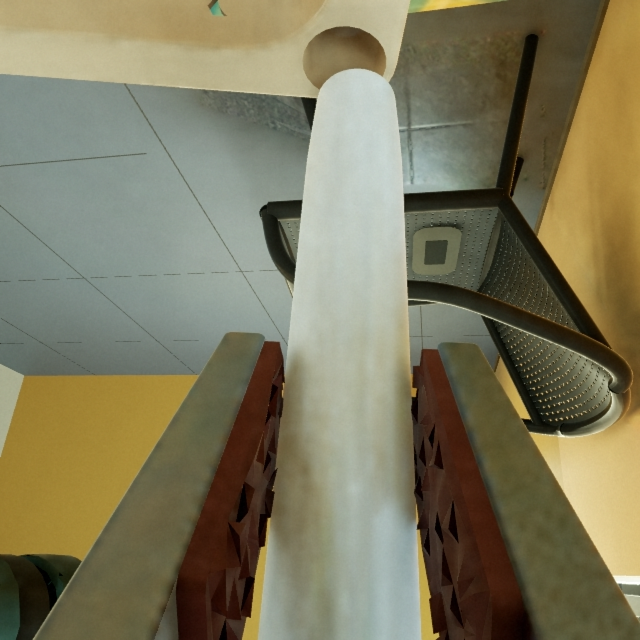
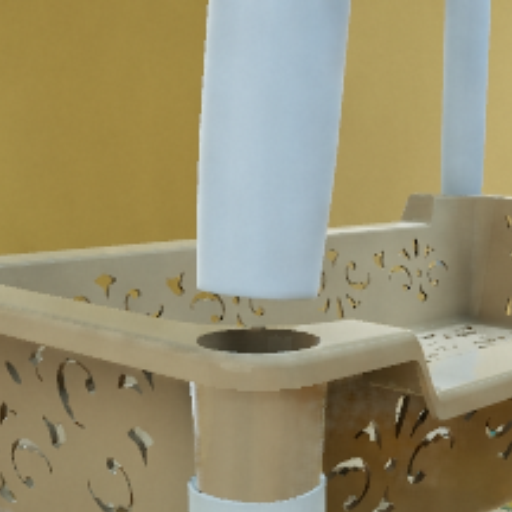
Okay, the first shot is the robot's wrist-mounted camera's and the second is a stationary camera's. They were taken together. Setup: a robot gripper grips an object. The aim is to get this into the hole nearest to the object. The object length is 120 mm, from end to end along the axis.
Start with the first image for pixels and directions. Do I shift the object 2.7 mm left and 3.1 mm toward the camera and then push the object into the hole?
Not yet. Tilt the object's rear end 7.1 degrees away from the camera, pivoting on its leading end. Then make that move, and guide it straight in.
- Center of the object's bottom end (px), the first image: (356, 102)
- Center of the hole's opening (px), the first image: (344, 63)
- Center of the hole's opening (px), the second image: (259, 340)
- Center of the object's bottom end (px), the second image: (257, 293)
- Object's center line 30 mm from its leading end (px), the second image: (276, 53)
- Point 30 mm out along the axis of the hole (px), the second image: (256, 108)
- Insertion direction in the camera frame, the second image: [-0.03, 0.98, 0.20]
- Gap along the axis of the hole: 7.0 mm
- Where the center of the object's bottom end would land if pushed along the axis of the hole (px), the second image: (258, 347)
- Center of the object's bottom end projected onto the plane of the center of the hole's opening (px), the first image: (357, 76)
